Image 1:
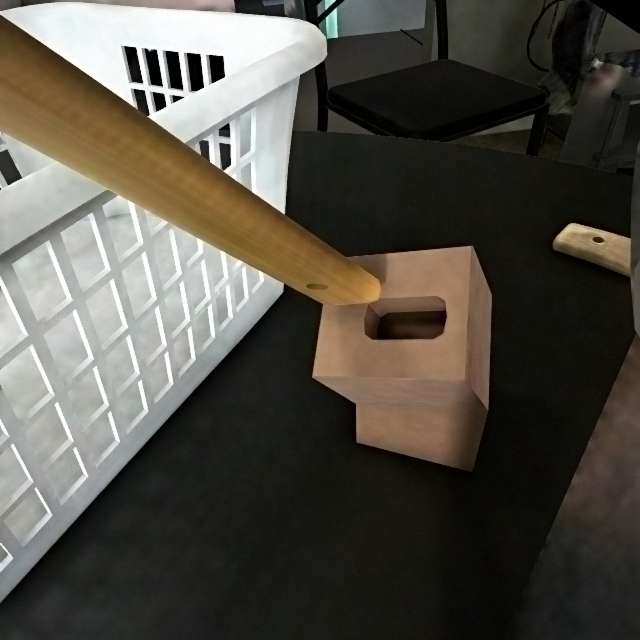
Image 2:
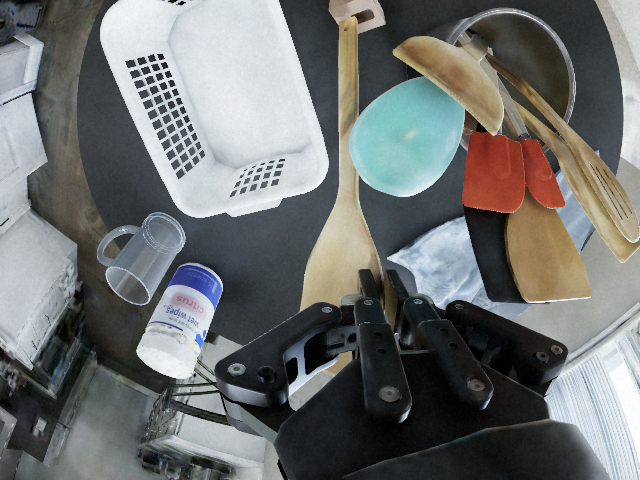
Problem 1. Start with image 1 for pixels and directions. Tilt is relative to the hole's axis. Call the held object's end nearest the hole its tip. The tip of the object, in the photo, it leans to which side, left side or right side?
right
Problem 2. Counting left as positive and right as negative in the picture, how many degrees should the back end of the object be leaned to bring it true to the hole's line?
-5°
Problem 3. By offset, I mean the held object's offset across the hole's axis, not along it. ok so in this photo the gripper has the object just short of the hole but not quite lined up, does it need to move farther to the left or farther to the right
farther to the right
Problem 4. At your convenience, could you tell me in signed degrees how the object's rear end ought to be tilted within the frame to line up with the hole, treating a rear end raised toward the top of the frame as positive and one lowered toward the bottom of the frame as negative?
+7°
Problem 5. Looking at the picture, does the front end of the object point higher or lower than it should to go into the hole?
higher
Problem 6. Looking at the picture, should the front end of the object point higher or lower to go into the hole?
lower
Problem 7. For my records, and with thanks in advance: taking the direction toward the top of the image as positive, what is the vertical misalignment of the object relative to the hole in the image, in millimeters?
+7.3 mm
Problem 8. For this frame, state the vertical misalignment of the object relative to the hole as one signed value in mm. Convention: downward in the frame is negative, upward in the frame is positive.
+7.3 mm
